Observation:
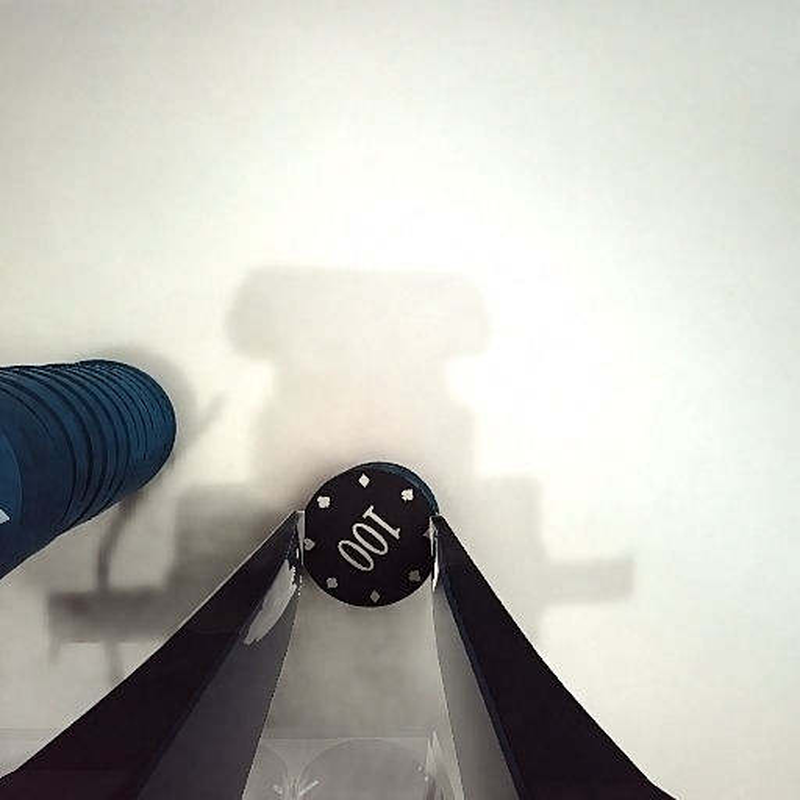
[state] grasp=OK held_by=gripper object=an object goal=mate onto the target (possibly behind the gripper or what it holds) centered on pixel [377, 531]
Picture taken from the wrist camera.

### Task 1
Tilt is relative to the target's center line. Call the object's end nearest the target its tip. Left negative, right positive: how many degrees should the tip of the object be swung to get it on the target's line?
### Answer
-8°
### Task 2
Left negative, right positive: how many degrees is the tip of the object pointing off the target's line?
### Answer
8°
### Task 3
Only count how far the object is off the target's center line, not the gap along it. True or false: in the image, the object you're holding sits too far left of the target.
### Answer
True
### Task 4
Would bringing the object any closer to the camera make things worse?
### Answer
Yes
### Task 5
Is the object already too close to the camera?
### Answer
Yes
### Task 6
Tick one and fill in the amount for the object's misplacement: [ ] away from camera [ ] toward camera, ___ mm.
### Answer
Toward camera, 1 mm
